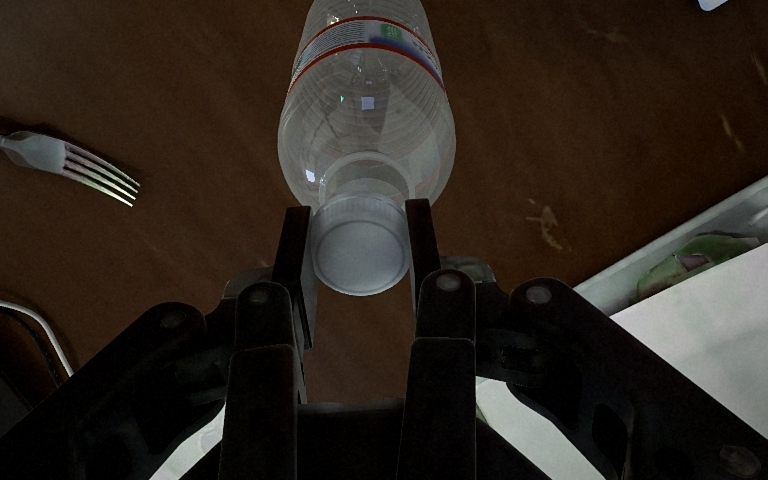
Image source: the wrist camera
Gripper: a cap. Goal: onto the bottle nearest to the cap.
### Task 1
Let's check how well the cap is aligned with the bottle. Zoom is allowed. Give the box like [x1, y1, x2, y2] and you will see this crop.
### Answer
[250, 110, 450, 310]
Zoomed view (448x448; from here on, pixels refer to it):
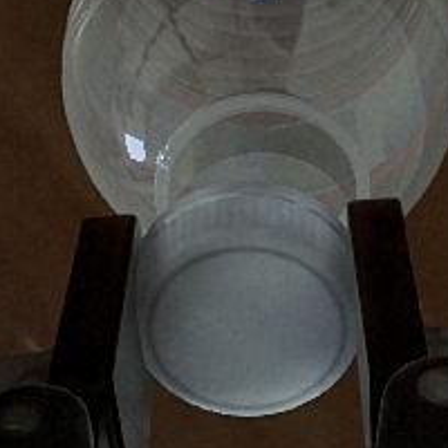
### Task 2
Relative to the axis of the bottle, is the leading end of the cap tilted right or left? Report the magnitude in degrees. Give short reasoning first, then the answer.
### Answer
Leading end at [248, 277]
10 mm back along its center line: [247, 323]
If it were straight, that would be at [247, 323]
The difference has a component of 0.3 px left
At about 8.25 px/mm, that's 0.3 / 8.25 = 0.0 mm
Its tail end leans asin(0.0 / 10) = 0° that way
Answer: 0 deg
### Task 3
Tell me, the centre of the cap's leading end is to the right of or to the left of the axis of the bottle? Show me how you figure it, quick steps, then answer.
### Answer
Leading end at [248, 277], bottle at [262, 235]
Gap along the axis ≈ 7.1 mm
Pushed straight on, it lands at [248, 248]
Its miss has a component of 13.5 px left
Scale that way ≈ 7.65 px/mm
Offset = 13.5 / 7.65 = 1.8 mm
Answer: Left
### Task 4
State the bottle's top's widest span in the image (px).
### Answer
189
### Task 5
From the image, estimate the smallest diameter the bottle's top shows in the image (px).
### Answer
160
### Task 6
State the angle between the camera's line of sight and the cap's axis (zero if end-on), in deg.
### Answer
33
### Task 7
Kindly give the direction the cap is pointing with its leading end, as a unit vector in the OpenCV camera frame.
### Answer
[-0.02, -0.56, 0.83]
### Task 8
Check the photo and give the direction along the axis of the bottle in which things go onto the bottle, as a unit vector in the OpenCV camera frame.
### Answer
[-0.02, -0.56, 0.83]
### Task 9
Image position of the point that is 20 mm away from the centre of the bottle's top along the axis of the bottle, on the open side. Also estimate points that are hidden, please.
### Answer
[262, 323]
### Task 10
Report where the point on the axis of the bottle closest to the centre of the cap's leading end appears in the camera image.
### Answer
[262, 264]
